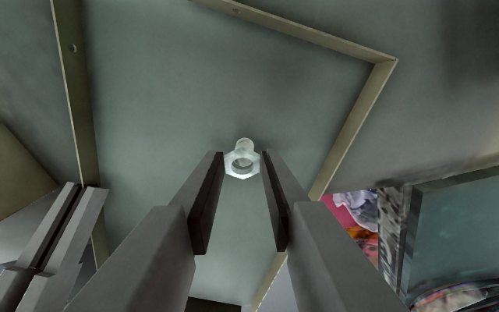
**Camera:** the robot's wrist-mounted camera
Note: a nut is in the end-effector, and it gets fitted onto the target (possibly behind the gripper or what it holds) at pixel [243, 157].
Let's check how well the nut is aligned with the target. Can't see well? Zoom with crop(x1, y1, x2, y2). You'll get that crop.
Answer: crop(190, 120, 290, 220)
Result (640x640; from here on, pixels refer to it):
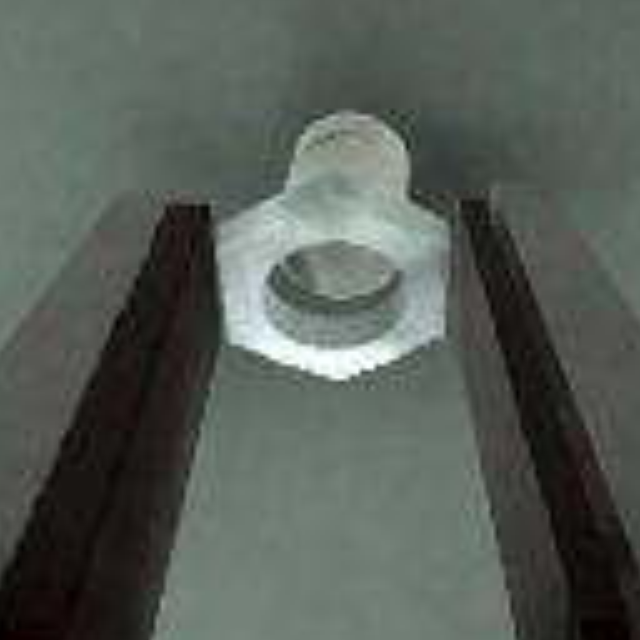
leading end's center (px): [334, 266]
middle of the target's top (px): [338, 242]
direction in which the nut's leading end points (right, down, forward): [-0.04, -0.64, 0.77]
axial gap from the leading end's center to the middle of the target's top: 3 mm
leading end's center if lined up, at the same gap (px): [336, 259]
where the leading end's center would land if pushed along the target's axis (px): [337, 249]
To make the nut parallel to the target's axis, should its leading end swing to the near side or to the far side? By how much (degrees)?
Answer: far side, 15°
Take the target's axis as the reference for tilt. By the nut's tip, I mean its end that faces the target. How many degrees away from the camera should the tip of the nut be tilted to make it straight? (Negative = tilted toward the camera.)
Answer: 15°
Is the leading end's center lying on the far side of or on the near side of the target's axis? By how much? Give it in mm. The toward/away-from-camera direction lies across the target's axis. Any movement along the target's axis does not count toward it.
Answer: far side, 1 mm
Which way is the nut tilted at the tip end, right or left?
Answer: Left
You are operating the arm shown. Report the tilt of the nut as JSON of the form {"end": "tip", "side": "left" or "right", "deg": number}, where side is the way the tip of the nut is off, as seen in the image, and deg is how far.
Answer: {"end": "tip", "side": "left", "deg": 6}
